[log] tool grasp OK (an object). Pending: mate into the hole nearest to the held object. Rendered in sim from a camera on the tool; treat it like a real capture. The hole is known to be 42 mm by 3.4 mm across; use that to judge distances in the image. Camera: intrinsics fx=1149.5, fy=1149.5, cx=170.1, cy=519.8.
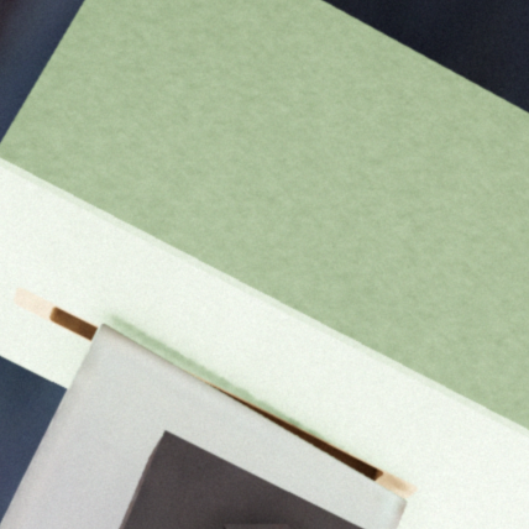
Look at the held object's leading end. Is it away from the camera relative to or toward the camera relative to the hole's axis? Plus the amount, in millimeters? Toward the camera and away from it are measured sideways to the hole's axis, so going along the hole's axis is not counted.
2 mm toward
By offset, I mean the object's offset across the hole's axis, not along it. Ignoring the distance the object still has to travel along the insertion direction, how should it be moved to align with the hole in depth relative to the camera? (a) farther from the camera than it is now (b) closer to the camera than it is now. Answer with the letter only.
a
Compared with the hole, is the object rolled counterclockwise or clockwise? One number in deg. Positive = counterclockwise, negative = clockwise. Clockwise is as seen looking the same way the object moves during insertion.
-6
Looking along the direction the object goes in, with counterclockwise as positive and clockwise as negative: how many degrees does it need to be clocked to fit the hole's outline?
6°
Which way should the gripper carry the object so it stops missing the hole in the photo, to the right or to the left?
It should carry it to the left.
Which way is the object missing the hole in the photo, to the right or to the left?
It's missing it to the right.
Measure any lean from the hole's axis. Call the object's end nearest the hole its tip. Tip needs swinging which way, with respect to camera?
Away from the camera.
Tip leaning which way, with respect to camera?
Toward the camera.
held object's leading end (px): (259, 410)
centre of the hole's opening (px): (217, 396)
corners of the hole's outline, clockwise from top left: (53, 305), (385, 472), (373, 482), (48, 319)
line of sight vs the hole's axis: 62 deg
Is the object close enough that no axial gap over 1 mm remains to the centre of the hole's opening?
yes
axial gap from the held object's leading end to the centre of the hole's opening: 1 mm
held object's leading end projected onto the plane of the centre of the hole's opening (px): (262, 404)
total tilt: 9 deg
